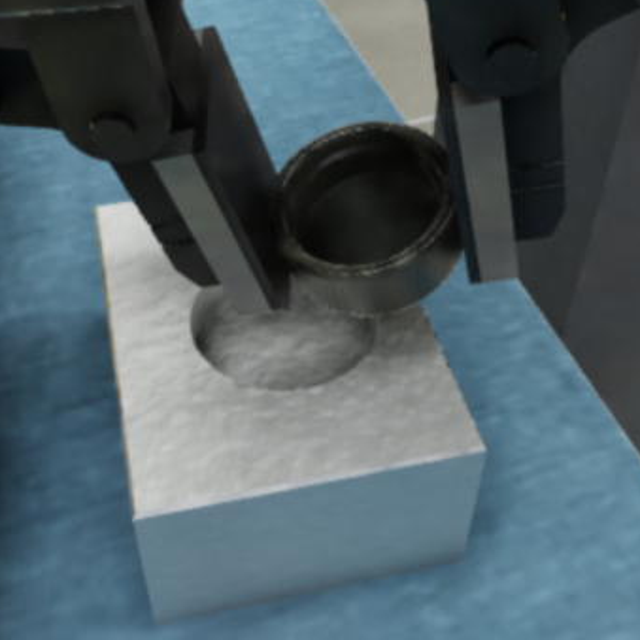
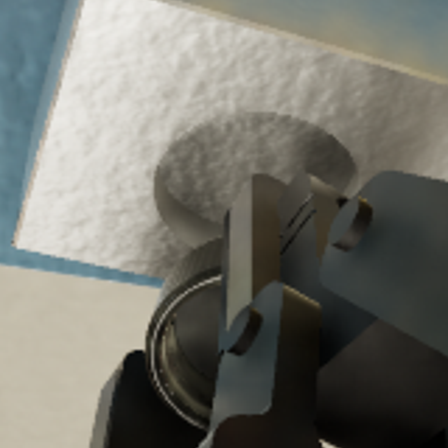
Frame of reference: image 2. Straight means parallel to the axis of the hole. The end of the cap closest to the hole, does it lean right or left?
It leans right.

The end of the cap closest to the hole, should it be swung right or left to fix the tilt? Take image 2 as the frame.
It should be swung left.

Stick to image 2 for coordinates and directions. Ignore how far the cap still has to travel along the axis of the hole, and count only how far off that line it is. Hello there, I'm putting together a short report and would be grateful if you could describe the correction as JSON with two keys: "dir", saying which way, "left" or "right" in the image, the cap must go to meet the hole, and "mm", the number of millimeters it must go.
{"dir": "right", "mm": 0.9}

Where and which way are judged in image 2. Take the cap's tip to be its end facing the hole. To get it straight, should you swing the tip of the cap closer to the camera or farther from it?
closer

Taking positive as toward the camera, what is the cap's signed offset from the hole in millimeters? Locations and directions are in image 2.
-15.6 mm

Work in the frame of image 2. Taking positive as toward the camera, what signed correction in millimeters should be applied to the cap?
+15.6 mm
